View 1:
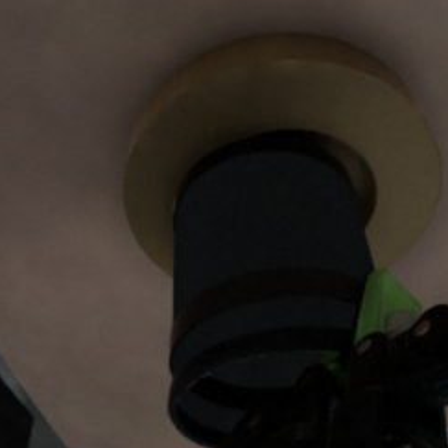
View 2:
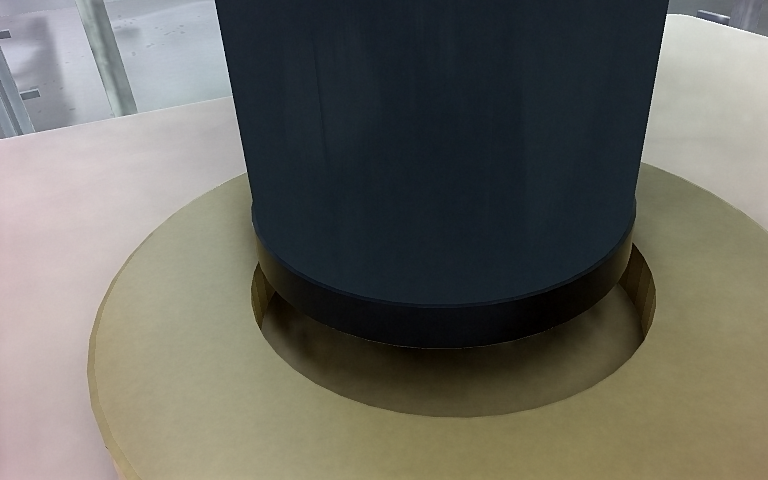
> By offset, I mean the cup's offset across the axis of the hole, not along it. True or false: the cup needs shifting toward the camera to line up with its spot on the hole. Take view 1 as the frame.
False
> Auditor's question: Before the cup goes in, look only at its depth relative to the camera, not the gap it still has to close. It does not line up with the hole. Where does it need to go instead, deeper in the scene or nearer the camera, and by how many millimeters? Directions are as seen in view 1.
Deeper in the scene, 3.7 mm
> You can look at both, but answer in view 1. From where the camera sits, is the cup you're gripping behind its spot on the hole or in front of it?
In front
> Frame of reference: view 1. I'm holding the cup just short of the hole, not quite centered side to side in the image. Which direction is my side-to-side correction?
Rightward.
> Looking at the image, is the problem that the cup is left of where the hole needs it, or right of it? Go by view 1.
It's left of it.
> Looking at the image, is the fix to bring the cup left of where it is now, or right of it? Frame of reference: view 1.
The fix is to bring it right.
